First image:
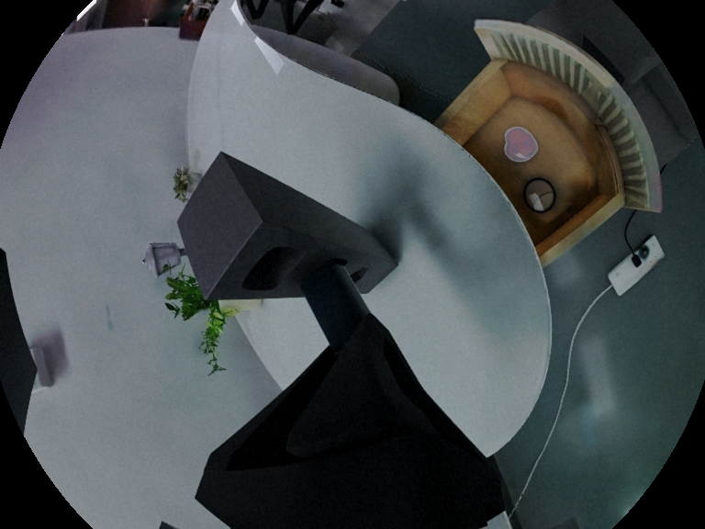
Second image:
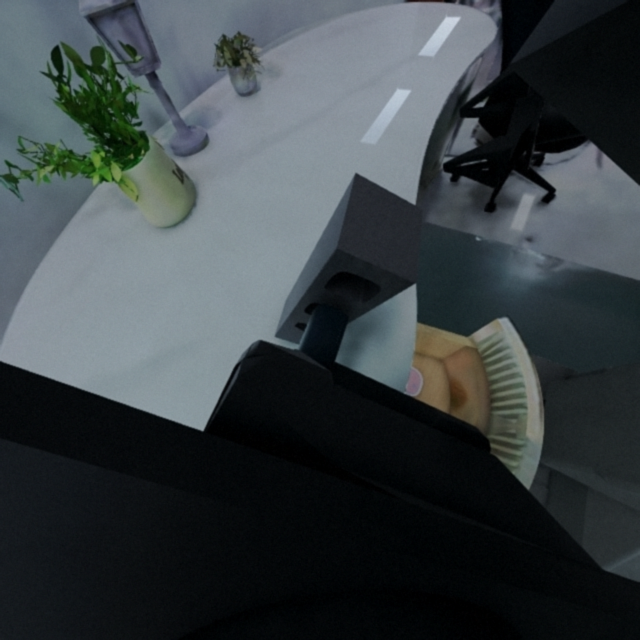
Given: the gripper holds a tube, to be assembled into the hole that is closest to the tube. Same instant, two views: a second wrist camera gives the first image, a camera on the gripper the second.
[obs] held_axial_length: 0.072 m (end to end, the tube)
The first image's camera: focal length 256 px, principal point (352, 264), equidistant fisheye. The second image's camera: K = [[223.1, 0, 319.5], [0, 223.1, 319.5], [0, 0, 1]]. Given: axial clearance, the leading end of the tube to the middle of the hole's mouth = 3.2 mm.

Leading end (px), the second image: (331, 314)
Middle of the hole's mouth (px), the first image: (324, 275)
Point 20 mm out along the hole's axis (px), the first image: (346, 304)
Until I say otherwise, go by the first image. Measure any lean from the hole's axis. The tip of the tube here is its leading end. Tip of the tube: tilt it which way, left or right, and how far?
8° to the left
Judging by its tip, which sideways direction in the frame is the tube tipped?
Right
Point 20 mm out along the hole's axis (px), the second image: (317, 341)
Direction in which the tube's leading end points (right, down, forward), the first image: [-0.48, -0.81, 0.33]
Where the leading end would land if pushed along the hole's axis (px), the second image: (332, 309)
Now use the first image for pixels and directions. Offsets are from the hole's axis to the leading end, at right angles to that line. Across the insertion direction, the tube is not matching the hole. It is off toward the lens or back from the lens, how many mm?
Toward the lens, 9 mm.
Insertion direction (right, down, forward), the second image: [0.22, -0.90, 0.37]
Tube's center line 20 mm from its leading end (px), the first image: (340, 312)
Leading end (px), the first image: (321, 276)
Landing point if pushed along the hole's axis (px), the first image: (317, 271)
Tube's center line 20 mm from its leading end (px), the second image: (320, 342)
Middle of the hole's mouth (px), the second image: (324, 313)
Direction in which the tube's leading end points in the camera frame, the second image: [0.33, -0.84, 0.42]
